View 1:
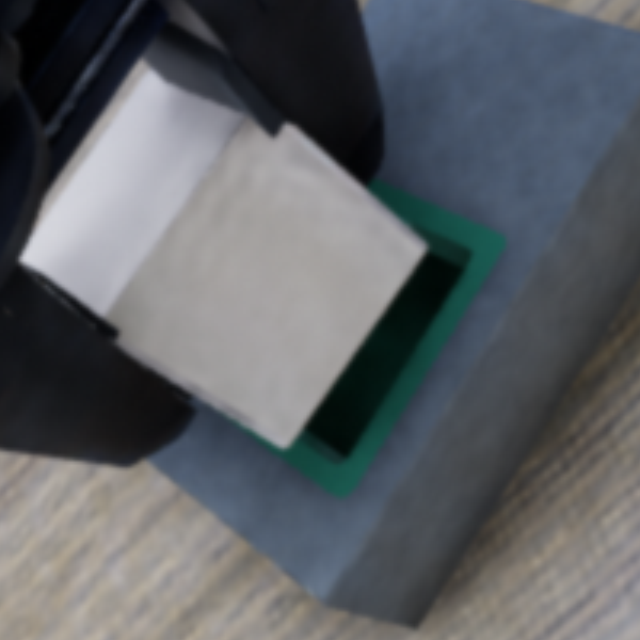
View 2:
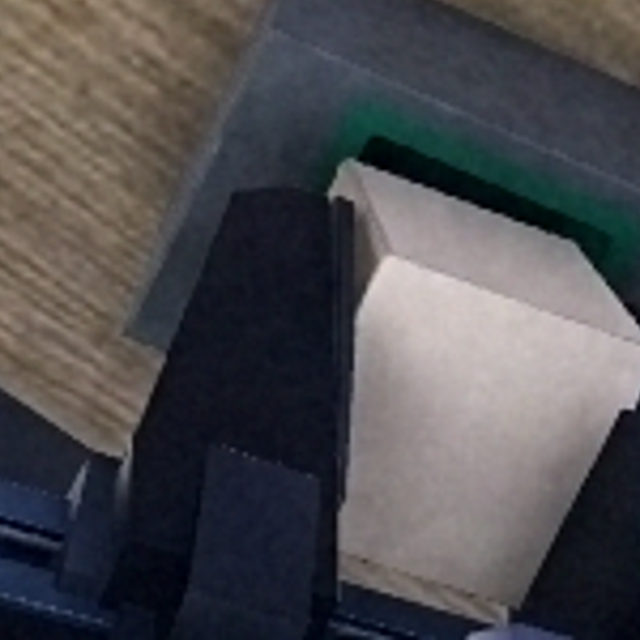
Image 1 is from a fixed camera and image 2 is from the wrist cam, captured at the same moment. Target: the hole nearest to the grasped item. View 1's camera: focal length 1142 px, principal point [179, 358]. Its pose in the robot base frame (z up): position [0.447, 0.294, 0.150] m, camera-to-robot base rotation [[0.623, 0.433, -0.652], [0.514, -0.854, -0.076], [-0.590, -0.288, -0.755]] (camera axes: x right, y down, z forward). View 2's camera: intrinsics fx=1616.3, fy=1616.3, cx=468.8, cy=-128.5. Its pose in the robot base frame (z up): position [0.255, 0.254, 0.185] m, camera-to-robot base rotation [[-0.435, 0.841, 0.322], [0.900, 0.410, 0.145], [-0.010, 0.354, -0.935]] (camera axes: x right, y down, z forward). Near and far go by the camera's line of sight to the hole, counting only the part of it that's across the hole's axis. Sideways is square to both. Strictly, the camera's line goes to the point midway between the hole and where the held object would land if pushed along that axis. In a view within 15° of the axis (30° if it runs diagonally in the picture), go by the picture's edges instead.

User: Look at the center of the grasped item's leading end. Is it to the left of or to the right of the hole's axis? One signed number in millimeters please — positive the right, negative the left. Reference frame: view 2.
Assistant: -3
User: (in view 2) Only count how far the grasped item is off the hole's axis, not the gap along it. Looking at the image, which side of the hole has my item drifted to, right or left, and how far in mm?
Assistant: Left, 3 mm
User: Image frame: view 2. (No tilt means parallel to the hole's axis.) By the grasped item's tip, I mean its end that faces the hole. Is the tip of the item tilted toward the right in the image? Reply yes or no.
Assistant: no
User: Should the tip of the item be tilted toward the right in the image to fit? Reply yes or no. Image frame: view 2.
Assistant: yes
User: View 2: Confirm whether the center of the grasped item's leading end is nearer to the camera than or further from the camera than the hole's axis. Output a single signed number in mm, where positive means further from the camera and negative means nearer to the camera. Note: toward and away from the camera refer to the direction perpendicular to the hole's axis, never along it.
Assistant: 0
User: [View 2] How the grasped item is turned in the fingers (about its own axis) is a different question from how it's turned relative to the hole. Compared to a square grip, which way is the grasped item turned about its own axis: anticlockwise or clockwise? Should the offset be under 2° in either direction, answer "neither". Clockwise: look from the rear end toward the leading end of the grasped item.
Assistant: neither
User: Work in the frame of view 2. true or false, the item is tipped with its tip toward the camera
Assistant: false
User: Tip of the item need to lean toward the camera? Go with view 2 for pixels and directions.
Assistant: Yes
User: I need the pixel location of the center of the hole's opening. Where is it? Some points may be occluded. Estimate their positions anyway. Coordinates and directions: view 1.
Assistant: [321, 311]
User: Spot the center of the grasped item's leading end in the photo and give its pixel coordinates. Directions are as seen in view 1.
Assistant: [294, 316]
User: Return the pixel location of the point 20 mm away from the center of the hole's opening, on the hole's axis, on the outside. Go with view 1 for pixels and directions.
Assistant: [238, 258]
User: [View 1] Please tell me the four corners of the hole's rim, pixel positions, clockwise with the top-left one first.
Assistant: [304, 171], [475, 252], [340, 469], [188, 363]
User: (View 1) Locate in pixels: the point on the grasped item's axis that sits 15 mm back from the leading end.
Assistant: [215, 254]
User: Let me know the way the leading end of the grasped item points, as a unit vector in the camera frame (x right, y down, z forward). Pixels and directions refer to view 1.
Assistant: [0.70, 0.48, 0.53]
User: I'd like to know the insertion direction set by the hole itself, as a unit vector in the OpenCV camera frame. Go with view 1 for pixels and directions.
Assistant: [0.59, 0.29, 0.75]
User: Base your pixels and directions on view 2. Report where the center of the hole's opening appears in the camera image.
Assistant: [438, 286]
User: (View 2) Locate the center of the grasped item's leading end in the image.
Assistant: [413, 317]
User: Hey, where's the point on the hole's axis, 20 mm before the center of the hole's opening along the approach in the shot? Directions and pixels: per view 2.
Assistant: [432, 399]
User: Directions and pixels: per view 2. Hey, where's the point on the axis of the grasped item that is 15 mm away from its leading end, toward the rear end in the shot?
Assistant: [437, 373]
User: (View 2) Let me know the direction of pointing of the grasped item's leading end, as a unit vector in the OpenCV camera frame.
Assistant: [-0.21, -0.12, 0.97]
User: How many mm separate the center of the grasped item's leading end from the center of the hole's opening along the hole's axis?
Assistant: 6 mm
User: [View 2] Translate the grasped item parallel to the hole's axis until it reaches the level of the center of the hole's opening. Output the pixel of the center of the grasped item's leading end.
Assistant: [415, 286]
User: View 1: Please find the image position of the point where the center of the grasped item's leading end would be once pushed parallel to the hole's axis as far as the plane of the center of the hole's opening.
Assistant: [318, 331]
